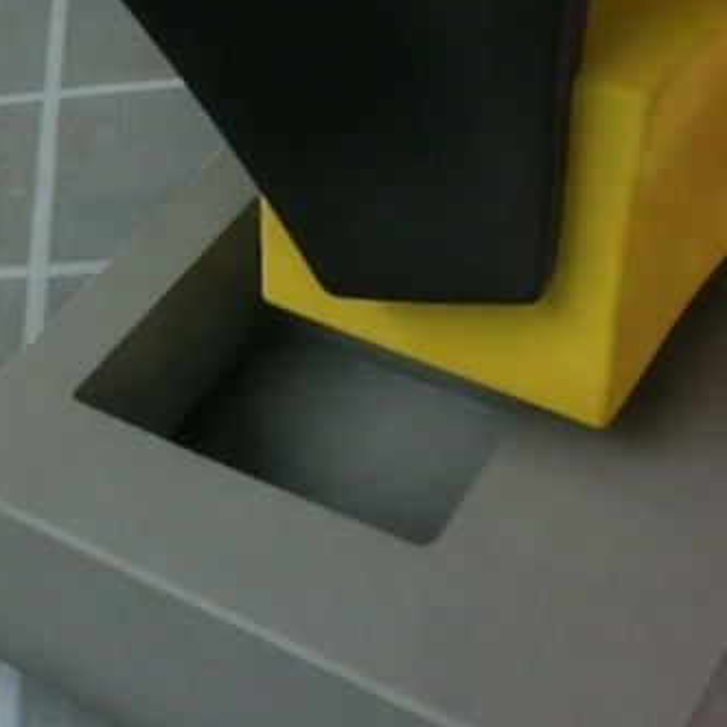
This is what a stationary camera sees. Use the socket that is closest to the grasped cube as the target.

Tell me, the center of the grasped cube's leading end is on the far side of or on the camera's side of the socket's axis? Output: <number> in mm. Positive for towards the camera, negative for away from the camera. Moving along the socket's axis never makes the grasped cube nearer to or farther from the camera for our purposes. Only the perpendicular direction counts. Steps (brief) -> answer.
Leading end at [501, 273], socket at [330, 348]
Gap along the axis ≈ 4.3 mm
Pushed straight in, it lands at [498, 305]
Its miss has a component of 48.2 px away from the camera
Scale that way ≈ 6.42 px/mm
Offset = 48.2 / 6.42 = 7.5 mm
Final answer: -7.5
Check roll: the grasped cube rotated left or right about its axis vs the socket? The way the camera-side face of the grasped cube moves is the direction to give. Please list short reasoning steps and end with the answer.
Across its leading end, its midline runs from [345, 222] to [680, 332]
Matched to the socket, that would run from [341, 226] to [683, 328]
So it's rolled about 3° left
Final answer: Left
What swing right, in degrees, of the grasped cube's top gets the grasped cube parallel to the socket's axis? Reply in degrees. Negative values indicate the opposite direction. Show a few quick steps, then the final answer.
Leading end at [501, 273]
10 mm back along its center line: [510, 192]
If it were straight, that would be at [507, 196]
The difference has a component of 3.8 px right
At about 11.01 px/mm, that's 3.8 / 11.01 = 0.3 mm
Its top leans asin(0.3 / 10) = 2° that way, so its leading end points left
Final answer: -2
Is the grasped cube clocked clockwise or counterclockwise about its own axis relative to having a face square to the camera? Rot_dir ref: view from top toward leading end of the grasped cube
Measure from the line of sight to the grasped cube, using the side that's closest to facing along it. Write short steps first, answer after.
Across its leading end, its midline runs from [345, 222] to [680, 332]
Square to the camera, that would run from [324, 256] to [694, 291]
So it's rolled about 22° clockwise
Final answer: Clockwise
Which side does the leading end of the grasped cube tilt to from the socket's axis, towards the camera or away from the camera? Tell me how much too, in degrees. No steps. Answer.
Towards, 3 deg
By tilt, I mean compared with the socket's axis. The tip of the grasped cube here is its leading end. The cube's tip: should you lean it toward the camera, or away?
away
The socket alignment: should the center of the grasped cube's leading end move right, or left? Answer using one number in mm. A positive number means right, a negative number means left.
-16.4
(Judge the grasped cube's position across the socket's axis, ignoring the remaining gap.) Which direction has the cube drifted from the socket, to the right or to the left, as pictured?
It has drifted to the right.
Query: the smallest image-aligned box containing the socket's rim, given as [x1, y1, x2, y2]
[65, 195, 602, 550]
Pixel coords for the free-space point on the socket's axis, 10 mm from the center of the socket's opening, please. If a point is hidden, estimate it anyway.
[329, 275]
